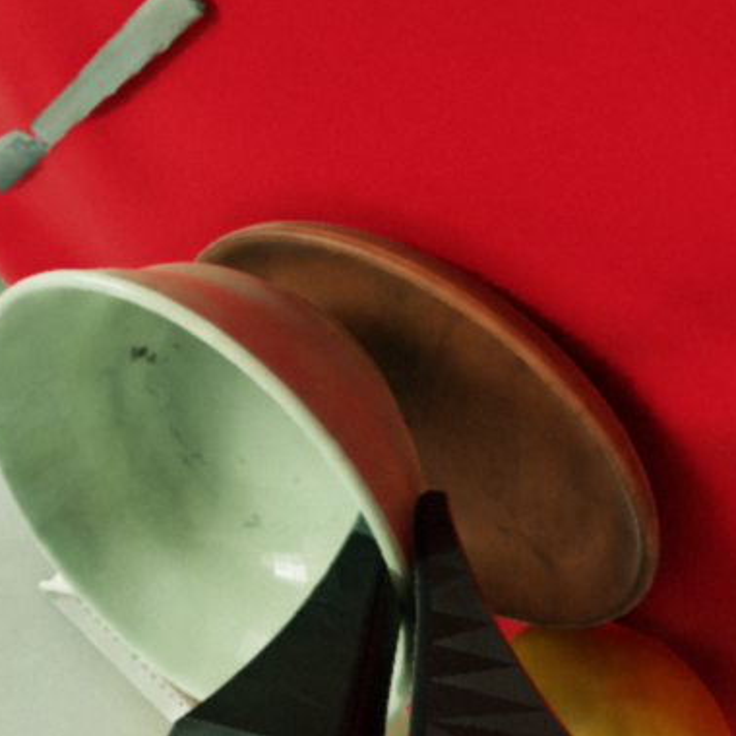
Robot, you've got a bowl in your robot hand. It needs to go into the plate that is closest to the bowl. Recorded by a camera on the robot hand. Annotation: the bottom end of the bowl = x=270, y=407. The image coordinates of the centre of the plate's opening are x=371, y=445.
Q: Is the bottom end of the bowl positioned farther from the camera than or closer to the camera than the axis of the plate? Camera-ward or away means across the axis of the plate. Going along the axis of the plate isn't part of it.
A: Closer

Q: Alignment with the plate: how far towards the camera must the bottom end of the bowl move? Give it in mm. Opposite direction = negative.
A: -4

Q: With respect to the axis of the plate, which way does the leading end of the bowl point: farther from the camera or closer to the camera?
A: Farther

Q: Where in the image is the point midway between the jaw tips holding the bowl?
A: x=410, y=539

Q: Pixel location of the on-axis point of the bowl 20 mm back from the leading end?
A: x=229, y=449

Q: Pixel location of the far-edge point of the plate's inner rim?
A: x=308, y=505

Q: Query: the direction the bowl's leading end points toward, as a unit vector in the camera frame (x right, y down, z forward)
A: [0.54, -0.41, 0.73]

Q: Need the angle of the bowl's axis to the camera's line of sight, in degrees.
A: 50

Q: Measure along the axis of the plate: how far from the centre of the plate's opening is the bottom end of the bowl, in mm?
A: 13 mm

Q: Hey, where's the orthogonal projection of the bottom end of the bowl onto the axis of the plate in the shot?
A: x=346, y=479

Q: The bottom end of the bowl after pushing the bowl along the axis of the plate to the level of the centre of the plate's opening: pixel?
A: x=297, y=376

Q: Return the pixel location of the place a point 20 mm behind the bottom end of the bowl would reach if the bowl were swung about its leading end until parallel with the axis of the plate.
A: x=225, y=459
